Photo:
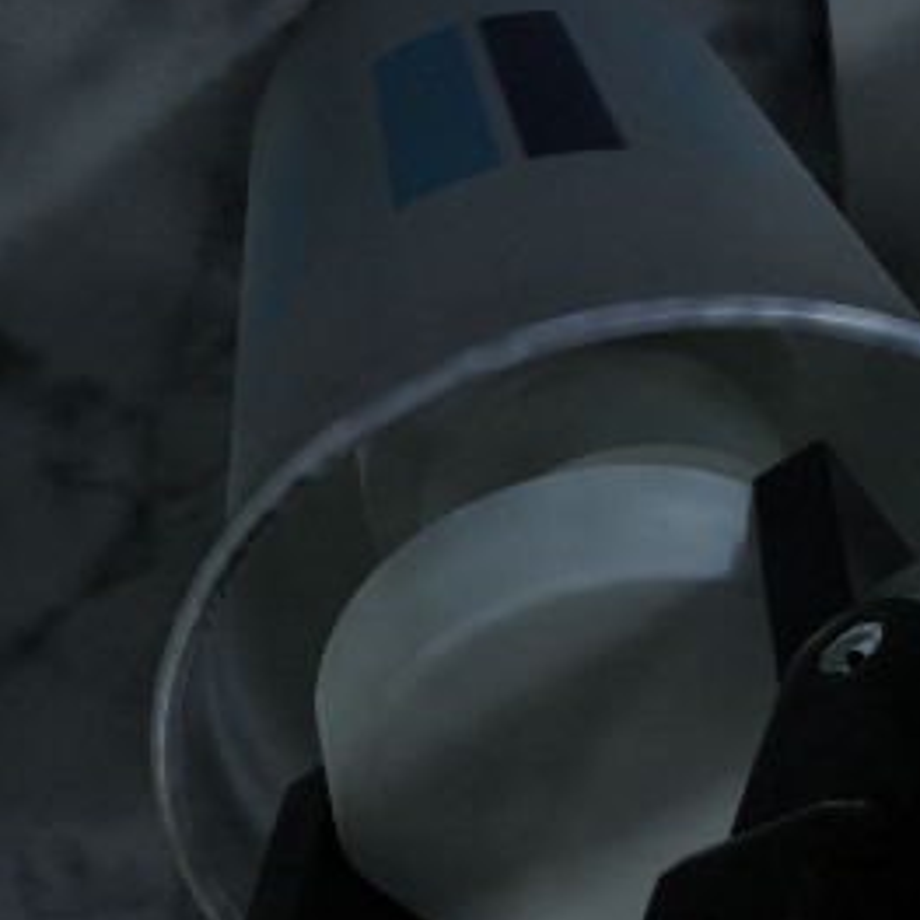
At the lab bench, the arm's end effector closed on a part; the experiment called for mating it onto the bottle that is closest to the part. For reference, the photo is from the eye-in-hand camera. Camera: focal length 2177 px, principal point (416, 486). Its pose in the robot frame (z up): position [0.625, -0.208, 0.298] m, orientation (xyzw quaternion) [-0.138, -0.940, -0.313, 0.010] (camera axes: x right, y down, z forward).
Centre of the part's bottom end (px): (585, 673)
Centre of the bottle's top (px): (632, 606)
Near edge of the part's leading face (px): (528, 474)
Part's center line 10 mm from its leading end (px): (610, 757)
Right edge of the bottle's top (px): (824, 554)
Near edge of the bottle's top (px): (591, 453)
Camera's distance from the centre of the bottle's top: 22.7 cm
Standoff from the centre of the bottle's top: 32 mm
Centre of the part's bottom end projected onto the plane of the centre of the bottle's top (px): (530, 458)
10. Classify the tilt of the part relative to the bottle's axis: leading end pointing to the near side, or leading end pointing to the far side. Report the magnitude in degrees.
Near side, 4 deg
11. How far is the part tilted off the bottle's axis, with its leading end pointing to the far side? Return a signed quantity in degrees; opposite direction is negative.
-4
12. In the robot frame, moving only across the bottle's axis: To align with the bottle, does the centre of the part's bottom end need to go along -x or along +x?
-x
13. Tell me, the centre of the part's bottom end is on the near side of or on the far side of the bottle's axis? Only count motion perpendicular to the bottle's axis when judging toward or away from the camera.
Near side
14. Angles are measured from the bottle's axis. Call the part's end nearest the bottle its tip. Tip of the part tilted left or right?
Left
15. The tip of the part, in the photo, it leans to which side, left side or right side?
left
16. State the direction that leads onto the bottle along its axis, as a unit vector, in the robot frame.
[0.00, 0.00, -1.00]
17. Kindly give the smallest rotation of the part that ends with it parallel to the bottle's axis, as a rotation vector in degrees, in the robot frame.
[4, 2, 0]
